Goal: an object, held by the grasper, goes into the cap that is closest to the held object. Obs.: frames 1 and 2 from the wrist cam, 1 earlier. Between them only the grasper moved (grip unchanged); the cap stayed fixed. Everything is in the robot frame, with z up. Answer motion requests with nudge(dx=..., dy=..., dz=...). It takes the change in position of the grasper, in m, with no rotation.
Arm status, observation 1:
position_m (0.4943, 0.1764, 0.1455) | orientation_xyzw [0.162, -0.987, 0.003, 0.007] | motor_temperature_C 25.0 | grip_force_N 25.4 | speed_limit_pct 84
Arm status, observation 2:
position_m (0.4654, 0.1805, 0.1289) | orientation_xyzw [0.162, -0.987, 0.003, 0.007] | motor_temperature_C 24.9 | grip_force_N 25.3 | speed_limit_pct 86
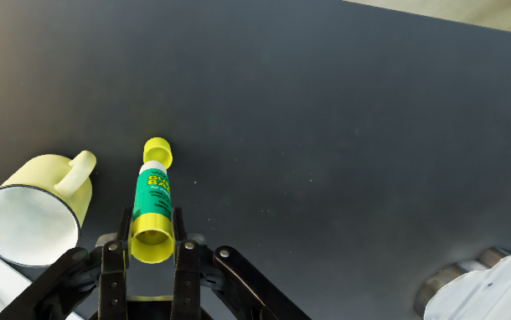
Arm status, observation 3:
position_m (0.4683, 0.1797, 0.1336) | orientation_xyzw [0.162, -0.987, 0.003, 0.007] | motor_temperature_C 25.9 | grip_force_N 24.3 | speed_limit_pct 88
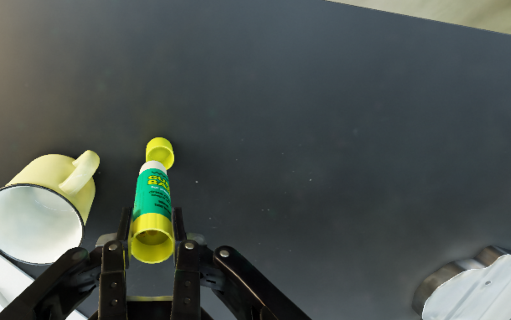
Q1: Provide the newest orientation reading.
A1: [0.162, -0.987, 0.003, 0.007]
